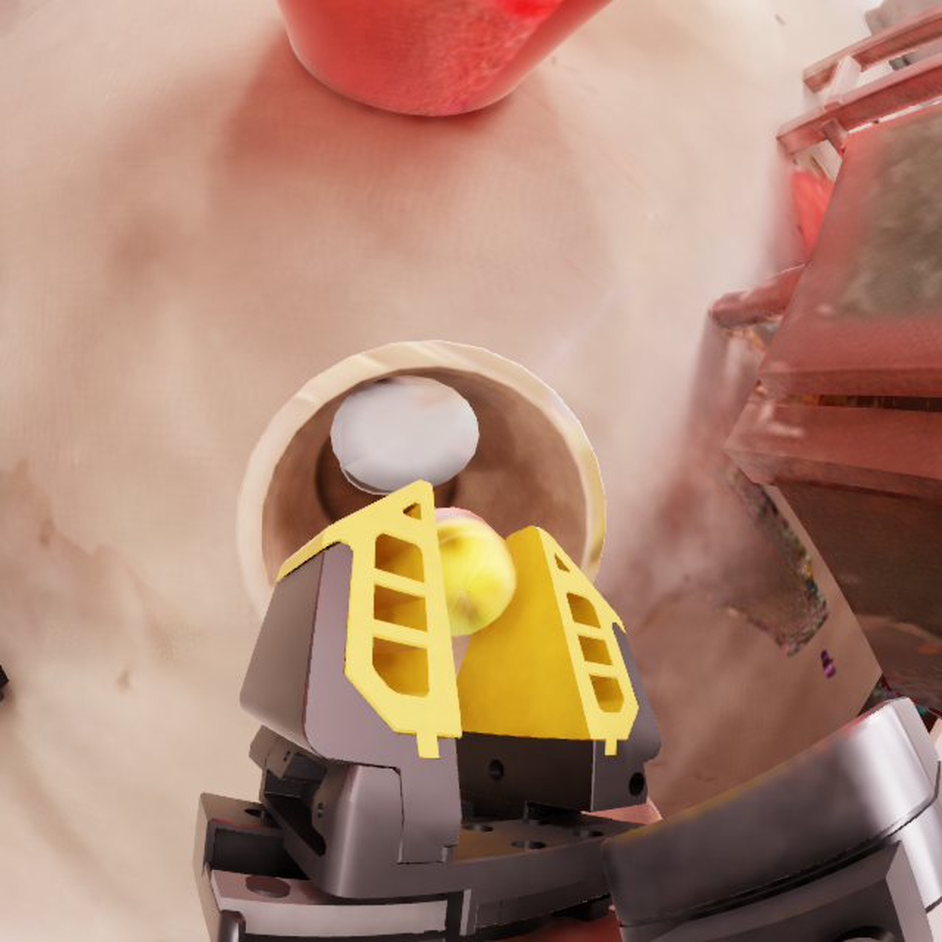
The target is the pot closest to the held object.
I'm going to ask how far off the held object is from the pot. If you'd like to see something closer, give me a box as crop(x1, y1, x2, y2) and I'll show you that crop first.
crop(80, 220, 630, 770)
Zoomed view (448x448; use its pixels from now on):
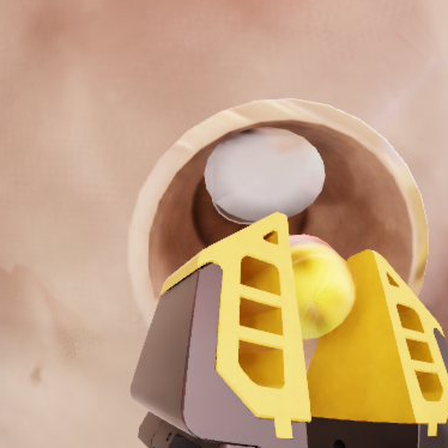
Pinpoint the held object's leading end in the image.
(297, 277)
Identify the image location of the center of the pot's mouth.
(289, 262)
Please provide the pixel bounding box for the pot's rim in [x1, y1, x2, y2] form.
[147, 119, 414, 382]
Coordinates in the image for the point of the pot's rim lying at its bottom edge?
(292, 382)
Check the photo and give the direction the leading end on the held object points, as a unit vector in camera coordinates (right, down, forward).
[-0.32, -0.25, 0.91]
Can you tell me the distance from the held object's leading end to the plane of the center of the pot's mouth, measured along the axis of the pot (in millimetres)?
23 mm
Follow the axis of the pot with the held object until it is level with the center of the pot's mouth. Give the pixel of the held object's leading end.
(284, 260)
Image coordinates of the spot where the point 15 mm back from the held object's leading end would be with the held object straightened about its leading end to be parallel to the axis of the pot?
(307, 292)
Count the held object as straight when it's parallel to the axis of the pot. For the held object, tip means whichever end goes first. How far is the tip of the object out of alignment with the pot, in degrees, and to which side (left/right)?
3.6 degrees, left
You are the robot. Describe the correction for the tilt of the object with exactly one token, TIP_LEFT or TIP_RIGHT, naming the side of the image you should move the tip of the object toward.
TIP_RIGHT
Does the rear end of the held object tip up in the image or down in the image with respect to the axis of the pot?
Down
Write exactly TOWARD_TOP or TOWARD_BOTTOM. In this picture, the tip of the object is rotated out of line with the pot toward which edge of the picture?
TOWARD_TOP
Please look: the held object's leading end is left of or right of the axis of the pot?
Left
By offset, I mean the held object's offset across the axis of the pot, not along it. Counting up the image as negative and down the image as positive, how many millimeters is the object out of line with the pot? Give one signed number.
-1 mm
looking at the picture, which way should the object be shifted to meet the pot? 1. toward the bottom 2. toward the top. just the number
1
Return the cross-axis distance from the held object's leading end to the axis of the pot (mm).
2 mm
